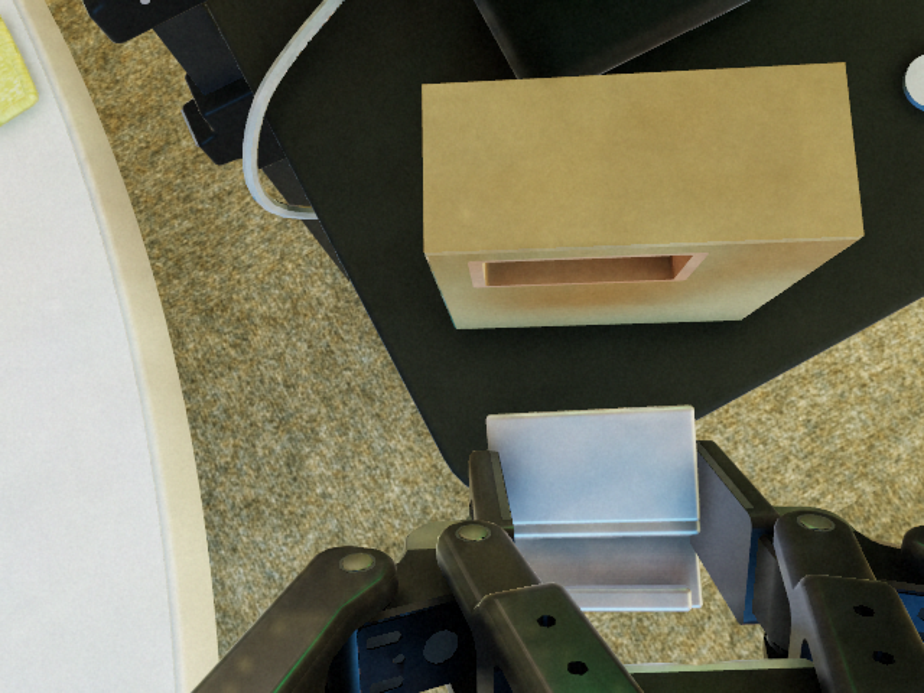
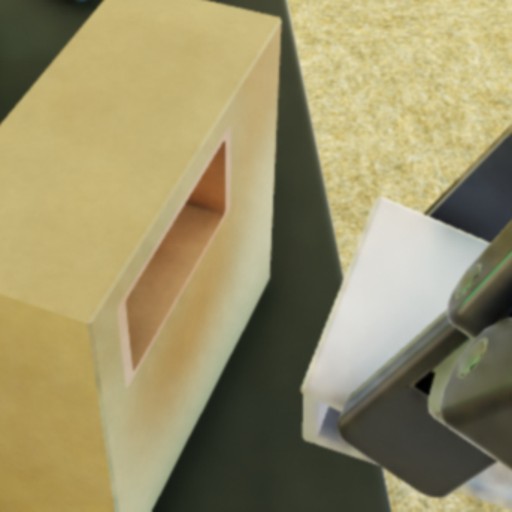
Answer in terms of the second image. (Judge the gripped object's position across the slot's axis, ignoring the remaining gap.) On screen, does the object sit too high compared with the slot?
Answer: No
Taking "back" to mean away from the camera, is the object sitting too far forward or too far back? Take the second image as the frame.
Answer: too far back
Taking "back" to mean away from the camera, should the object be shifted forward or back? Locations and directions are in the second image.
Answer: forward
